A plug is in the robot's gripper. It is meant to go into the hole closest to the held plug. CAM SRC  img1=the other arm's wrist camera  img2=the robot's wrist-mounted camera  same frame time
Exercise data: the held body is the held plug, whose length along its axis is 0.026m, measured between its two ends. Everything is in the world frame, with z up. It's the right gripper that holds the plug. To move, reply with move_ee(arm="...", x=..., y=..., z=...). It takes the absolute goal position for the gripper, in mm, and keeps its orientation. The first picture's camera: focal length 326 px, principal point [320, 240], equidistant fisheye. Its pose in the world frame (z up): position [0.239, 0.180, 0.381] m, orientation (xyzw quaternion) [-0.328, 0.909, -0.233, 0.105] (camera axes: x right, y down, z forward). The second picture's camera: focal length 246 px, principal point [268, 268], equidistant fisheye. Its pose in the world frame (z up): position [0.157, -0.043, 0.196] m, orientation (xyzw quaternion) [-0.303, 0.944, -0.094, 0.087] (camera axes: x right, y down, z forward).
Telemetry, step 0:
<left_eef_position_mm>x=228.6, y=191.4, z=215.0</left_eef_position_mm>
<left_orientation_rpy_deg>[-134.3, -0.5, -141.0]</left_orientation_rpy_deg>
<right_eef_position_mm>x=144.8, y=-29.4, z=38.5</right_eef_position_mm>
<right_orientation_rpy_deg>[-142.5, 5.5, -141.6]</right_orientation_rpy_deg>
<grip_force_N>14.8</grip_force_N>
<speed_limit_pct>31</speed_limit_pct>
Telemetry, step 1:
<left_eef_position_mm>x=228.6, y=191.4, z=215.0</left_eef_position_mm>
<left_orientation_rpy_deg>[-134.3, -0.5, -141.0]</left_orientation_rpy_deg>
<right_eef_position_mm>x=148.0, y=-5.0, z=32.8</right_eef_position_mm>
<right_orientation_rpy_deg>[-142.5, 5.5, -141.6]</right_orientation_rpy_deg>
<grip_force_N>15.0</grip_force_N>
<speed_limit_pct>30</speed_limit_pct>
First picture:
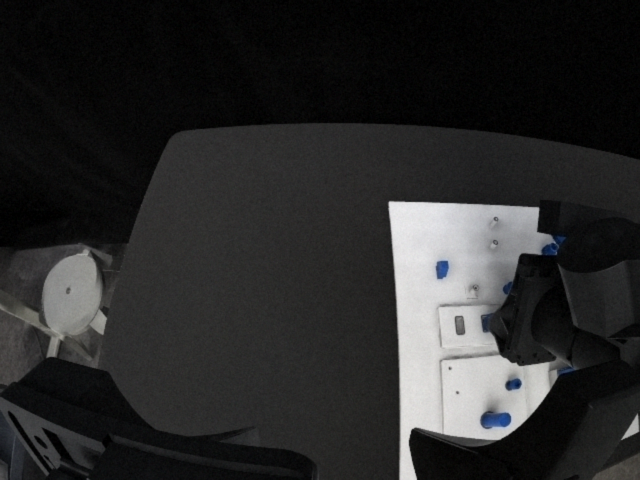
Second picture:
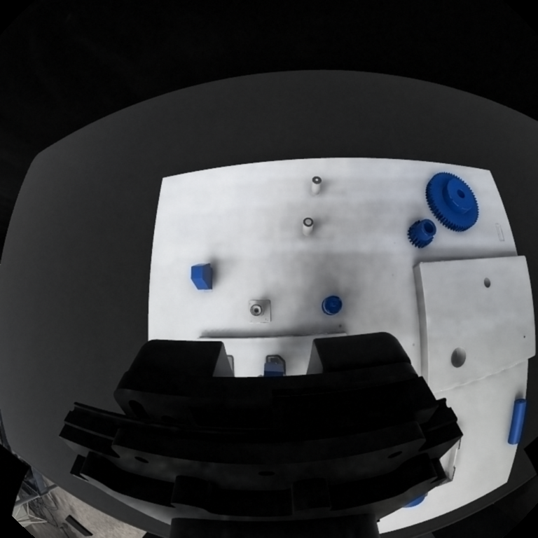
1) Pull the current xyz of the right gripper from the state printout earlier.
x=148.0, y=-5.0, z=32.8
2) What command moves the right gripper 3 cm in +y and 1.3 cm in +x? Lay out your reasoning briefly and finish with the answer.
Now at x=148.0, y=-5.0, z=32.8
Move by x=13.0, y=30.0, z=0.0
x: 148.0 + 13.0 = 161.0
y: -5.0 + 30.0 = 25.0
z: 32.8 + 0.0 = 32.8
Answer: move_ee(arm="right", x=161.0, y=25.0, z=32.8)
